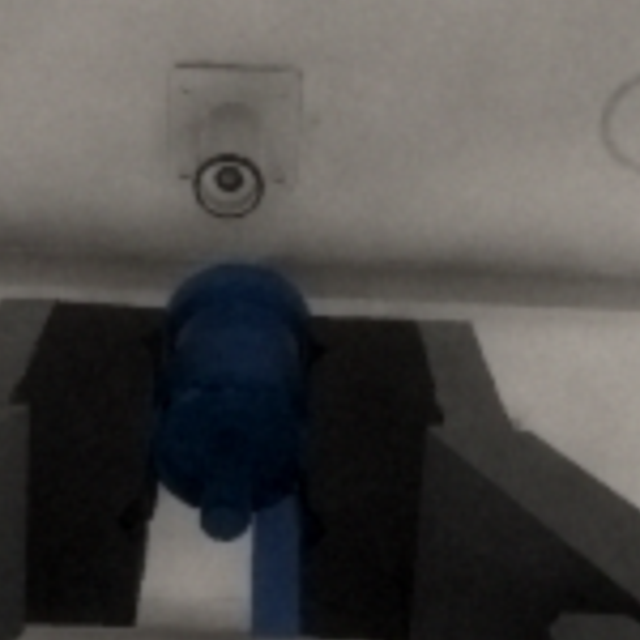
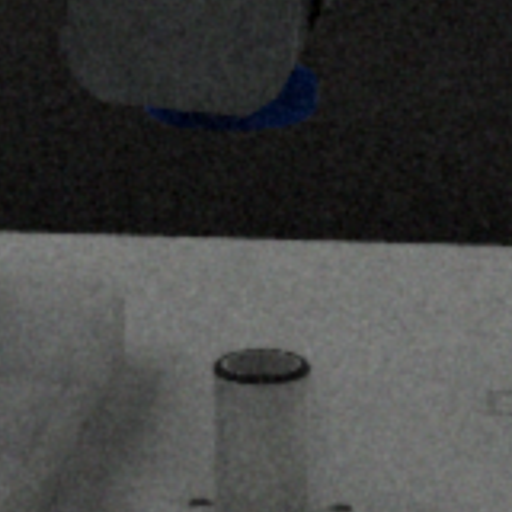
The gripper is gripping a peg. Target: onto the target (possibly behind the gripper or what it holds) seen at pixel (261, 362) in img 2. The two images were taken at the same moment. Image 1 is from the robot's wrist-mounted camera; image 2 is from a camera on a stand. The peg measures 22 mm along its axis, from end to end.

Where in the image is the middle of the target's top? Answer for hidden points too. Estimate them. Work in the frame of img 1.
(228, 188)
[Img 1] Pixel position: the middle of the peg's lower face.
(238, 328)
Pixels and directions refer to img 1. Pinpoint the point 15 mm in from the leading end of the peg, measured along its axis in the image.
(228, 447)
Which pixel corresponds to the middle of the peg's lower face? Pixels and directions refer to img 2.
(231, 112)
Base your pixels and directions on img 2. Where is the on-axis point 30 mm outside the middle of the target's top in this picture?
(260, 22)
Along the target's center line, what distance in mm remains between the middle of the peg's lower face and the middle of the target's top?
22.6 mm
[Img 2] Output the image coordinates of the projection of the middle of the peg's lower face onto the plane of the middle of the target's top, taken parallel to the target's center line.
(232, 369)
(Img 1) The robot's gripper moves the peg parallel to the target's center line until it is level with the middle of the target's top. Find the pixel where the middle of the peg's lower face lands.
(245, 206)
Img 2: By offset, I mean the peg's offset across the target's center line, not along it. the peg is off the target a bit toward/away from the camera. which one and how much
toward, 1.8 mm
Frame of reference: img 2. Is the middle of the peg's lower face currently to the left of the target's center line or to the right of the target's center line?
Left
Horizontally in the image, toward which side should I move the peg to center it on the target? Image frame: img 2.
The right.
